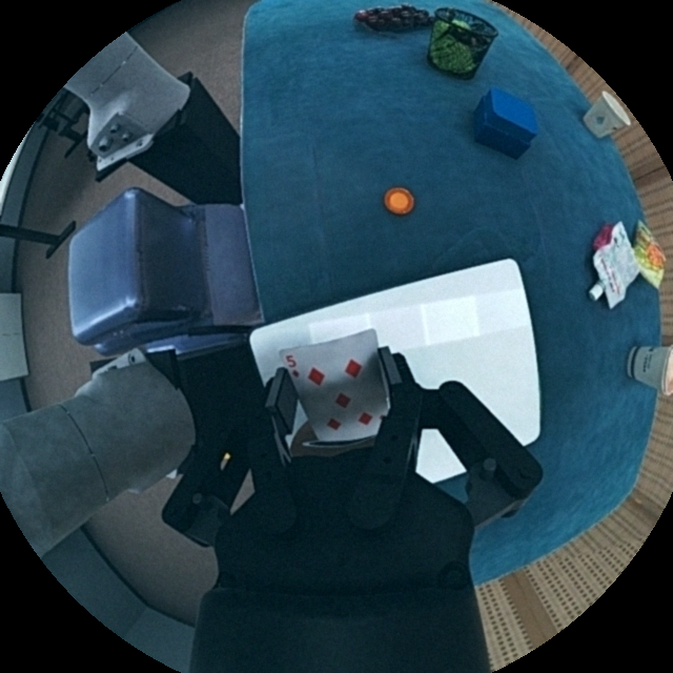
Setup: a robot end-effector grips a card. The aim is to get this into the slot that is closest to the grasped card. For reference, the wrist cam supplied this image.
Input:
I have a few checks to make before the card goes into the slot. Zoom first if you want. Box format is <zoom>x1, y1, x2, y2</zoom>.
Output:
<zoom>250, 340, 450, 540</zoom>
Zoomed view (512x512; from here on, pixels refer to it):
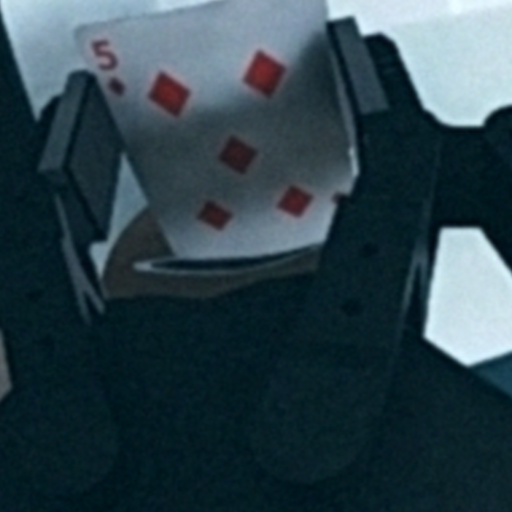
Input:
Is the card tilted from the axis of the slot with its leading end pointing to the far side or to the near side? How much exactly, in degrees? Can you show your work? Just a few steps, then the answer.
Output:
If it were straight, the card would be seen about 41° from end-on
It's seen about 37° from end-on
Its back end leans 41 - 37 = 4° to the near side, so its leading end points to the far side
Answer: far side, 4 degrees
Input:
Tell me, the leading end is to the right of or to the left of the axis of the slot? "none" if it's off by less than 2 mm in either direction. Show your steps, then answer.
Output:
Leading end at (268, 250), slot at (242, 259)
Gap along the axis ≈ 7.6 mm
Pushed straight in, it lands at (273, 266)
Its miss has a component of 27.5 px right
Scale that way ≈ 3.32 px/mm
Offset = 27.5 / 3.32 = 8.3 mm
Answer: right
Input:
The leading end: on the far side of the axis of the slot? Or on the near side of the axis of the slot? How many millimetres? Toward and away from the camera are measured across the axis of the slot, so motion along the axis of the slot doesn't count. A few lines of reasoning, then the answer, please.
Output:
Leading end at (268, 250), slot at (242, 259)
Gap along the axis ≈ 7.6 mm
Pushed straight in, it lands at (273, 266)
Its miss has a component of 15.1 px to the near side
Scale that way ≈ 2.44 px/mm
Offset = 15.1 / 2.44 = 6.2 mm
Answer: near side, 6.2 mm
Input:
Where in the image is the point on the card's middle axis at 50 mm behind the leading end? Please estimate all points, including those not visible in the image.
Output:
(231, 130)
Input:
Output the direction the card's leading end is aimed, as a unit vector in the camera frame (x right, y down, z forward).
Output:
[0.22, 0.84, 0.49]
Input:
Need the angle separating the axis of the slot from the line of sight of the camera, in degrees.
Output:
41 degrees
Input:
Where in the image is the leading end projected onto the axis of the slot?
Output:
(236, 244)
